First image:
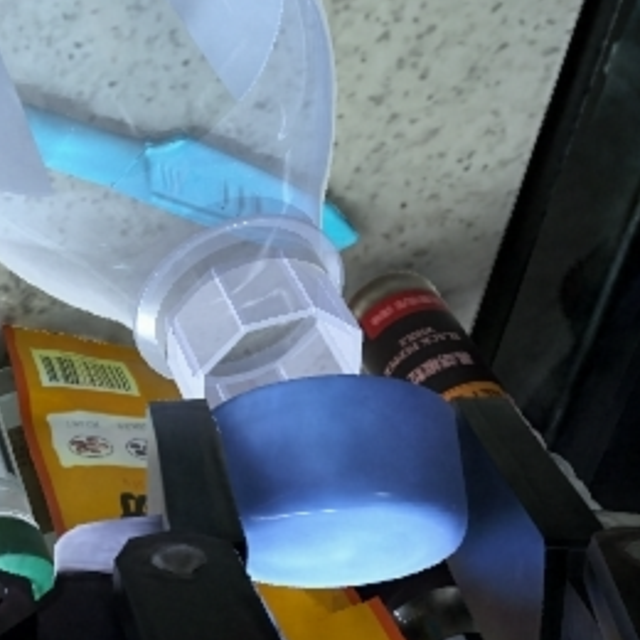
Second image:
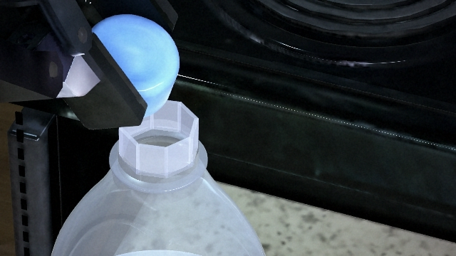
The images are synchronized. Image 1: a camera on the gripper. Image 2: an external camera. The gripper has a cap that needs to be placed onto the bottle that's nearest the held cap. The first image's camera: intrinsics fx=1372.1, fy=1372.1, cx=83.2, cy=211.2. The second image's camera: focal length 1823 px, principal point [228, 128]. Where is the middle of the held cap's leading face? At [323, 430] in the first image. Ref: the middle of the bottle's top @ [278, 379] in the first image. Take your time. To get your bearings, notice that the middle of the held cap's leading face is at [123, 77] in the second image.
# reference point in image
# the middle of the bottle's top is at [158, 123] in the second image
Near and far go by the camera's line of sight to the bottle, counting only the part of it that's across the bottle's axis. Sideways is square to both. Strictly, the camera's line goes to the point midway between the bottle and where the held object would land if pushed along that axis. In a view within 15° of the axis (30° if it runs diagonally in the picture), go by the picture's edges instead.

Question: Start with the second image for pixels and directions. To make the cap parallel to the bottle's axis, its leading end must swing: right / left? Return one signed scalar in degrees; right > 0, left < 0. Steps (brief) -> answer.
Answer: Leading end at [123, 77]
10 mm back along its center line: [129, 61]
If it were straight, that would be at [122, 53]
The difference has a component of 7.1 px right
At about 3.14 px/mm, that's 7.1 / 3.14 = 2.3 mm
Its rear end leans asin(2.3 / 10) = 13° that way, so its leading end points left
Answer: +13
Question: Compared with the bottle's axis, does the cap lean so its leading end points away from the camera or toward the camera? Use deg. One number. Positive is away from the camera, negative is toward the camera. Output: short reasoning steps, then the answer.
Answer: Leading end at [123, 77]
10 mm back along its center line: [129, 61]
If it were straight, that would be at [122, 53]
The difference has a component of 6.3 px toward the camera
At about 1.95 px/mm, that's 6.3 / 1.95 = 3.2 mm
Its rear end leans asin(3.2 / 10) = 19° that way, so its leading end points away from the camera
Answer: +19
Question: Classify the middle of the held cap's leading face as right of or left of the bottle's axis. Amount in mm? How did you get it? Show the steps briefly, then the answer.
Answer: Leading end at [123, 77], bottle at [158, 123]
Gap along the axis ≈ 19.6 mm
Pushed straight on, it lands at [123, 123]
Its miss has a component of 35.1 px left
Scale that way ≈ 3.03 px/mm
Offset = 35.1 / 3.03 = 11.6 mm
Answer: Left, 11.6 mm
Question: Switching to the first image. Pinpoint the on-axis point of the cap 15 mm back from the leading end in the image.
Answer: [337, 547]
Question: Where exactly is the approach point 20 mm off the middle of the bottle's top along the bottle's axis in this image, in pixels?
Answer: [336, 486]
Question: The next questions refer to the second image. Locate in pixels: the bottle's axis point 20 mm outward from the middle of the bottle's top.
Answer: [158, 76]
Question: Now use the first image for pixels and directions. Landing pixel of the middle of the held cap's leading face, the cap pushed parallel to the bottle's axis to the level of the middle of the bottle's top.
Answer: [265, 325]
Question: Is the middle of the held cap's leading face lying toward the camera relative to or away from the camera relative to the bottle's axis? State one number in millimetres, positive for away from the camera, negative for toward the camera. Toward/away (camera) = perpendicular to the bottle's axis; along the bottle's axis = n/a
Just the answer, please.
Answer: -11.4
